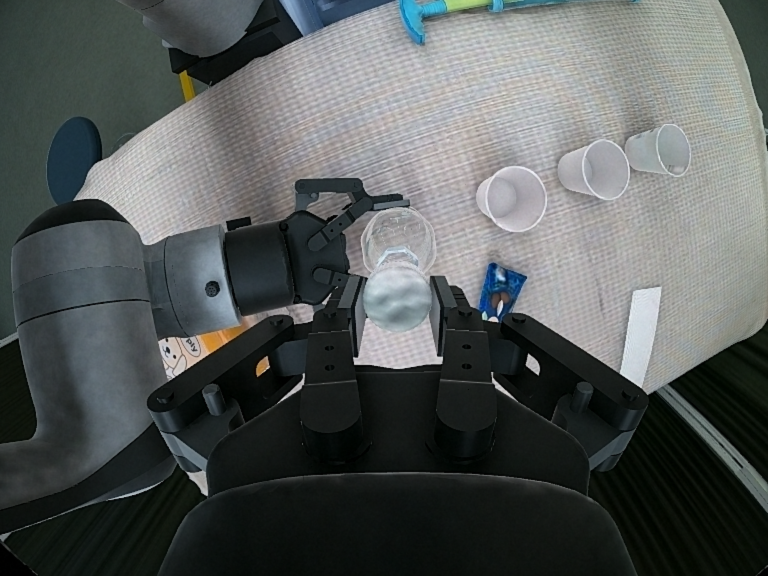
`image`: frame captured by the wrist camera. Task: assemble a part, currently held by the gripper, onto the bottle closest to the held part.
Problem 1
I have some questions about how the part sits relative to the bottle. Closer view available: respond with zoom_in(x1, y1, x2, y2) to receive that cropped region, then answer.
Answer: zoom_in(320, 220, 440, 340)
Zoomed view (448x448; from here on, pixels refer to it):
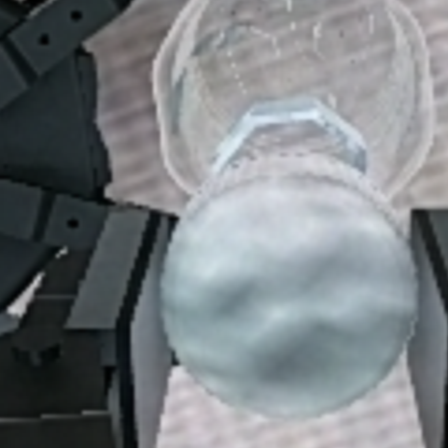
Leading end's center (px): [288, 265]
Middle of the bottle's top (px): [291, 189]
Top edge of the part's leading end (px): [290, 148]
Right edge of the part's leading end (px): [406, 266]
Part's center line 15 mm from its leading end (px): [289, 298]
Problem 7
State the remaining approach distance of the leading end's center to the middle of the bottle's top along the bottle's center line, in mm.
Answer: Hard to tell from nearly end-on: about 16 to 37 mm. A side view would settle it.
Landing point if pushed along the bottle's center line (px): [291, 206]
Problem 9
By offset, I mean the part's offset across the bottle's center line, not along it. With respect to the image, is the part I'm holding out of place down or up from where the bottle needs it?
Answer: down
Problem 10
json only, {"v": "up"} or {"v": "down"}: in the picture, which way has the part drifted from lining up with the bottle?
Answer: {"v": "down"}
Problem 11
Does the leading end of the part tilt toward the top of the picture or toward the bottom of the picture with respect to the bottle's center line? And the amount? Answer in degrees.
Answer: Down, 1 degree
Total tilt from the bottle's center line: 1 degree
